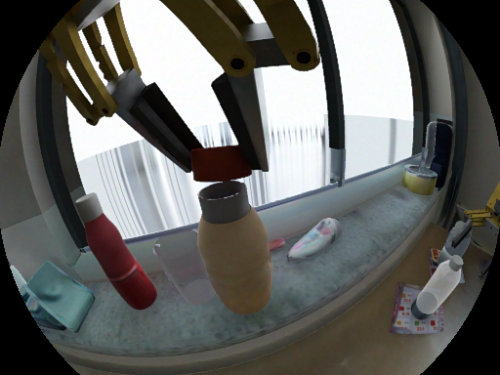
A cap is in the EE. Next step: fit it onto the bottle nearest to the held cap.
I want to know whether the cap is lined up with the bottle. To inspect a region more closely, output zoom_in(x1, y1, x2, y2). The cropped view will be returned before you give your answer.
zoom_in(190, 120, 300, 230)
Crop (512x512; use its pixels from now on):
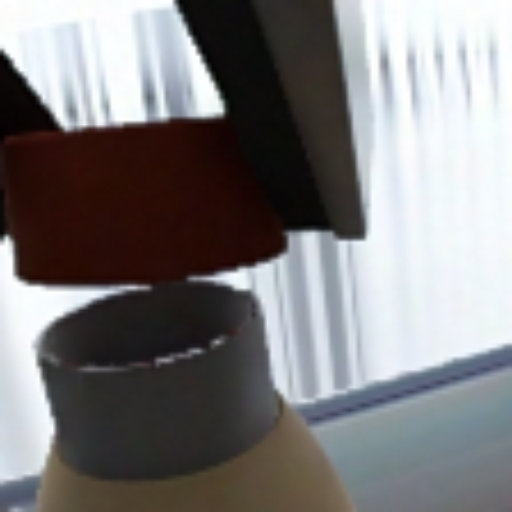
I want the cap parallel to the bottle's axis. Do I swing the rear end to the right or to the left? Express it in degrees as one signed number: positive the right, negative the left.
-4
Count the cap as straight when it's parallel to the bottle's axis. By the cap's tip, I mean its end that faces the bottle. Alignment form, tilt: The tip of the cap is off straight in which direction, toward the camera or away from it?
The tip is off straight by 7° toward the camera.
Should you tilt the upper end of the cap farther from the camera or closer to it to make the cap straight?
closer
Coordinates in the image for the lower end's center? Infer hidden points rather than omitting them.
[151, 258]
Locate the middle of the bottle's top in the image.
[146, 320]
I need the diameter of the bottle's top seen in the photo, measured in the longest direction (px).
233 px
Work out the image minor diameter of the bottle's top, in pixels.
82 px
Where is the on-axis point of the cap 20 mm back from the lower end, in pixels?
[137, 122]
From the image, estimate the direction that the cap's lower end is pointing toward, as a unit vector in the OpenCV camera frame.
[0.07, 0.97, 0.24]
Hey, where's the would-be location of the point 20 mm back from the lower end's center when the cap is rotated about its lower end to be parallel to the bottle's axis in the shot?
[128, 124]
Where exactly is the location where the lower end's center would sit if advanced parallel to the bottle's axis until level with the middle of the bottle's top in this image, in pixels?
[163, 324]
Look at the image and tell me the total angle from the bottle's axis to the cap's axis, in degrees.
8°
